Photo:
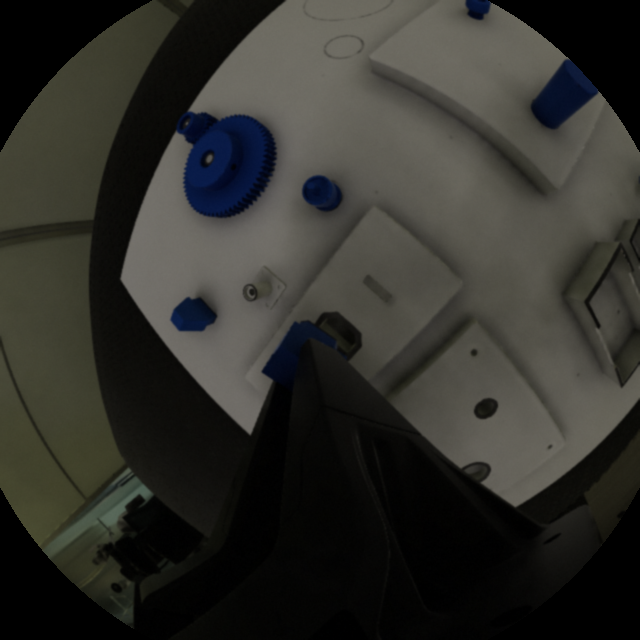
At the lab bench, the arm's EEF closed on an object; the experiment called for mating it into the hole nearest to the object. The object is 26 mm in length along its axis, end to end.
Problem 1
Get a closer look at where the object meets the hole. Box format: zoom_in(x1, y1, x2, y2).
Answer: zoom_in(270, 270, 370, 370)
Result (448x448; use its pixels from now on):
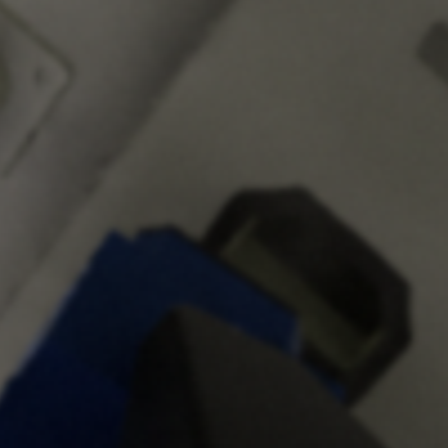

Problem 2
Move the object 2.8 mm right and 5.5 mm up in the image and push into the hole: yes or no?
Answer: No. That move goes the wrong way. Swing the object's back end 9.7° left and 8.6° up in the image, pivoting on its leading end. Move the object 2.8 mm right and 5.5 mm down in the image. Then guide it straight in.

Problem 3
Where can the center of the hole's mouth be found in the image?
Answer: (309, 287)

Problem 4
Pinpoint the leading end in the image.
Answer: (209, 301)

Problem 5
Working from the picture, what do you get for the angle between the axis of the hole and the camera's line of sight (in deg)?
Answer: 23.2°

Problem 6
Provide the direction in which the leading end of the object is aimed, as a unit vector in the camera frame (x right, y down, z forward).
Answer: [0.16, -0.40, 0.90]

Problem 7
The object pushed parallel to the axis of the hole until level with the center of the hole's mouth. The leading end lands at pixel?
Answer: (284, 233)
